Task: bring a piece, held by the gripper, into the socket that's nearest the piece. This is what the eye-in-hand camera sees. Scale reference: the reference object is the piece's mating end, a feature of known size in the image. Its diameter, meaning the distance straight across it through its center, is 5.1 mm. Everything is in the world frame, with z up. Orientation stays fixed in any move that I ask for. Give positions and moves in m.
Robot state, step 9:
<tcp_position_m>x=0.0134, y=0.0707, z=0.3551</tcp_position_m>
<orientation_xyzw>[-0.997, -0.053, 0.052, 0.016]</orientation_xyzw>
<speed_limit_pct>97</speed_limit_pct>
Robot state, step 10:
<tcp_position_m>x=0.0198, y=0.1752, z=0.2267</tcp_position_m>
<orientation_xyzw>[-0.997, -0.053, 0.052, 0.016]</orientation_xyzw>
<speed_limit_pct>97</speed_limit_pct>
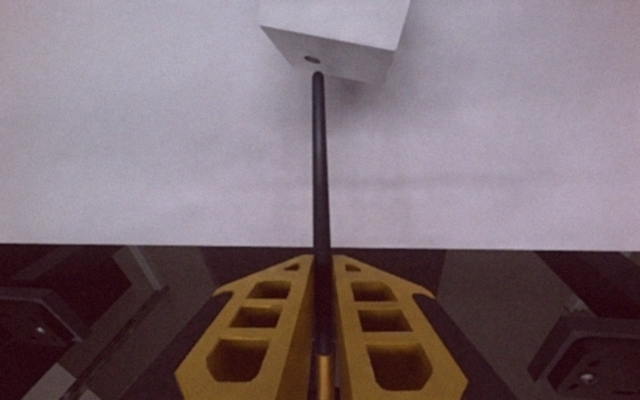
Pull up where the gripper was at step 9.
x=0.0134, y=0.0707, z=0.3551
